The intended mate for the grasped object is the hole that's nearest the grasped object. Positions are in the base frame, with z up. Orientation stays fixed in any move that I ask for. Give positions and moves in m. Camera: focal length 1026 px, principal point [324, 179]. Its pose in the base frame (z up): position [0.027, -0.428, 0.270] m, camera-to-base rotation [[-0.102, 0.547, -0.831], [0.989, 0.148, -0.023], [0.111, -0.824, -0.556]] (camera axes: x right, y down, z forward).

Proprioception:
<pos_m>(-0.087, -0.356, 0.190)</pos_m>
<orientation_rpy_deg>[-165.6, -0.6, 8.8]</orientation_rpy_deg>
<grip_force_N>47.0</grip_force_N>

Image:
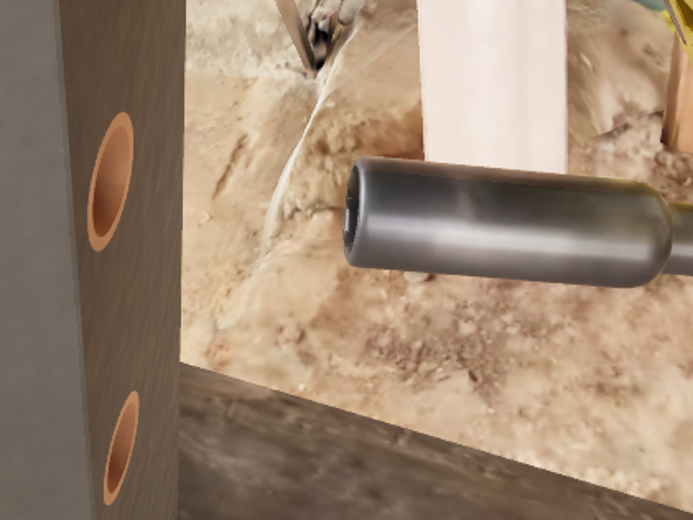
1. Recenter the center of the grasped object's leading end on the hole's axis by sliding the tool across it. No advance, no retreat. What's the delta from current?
(-0.010, 0.000, -0.009)
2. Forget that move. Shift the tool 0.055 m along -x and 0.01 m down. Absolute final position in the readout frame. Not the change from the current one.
(-0.142, -0.356, 0.180)
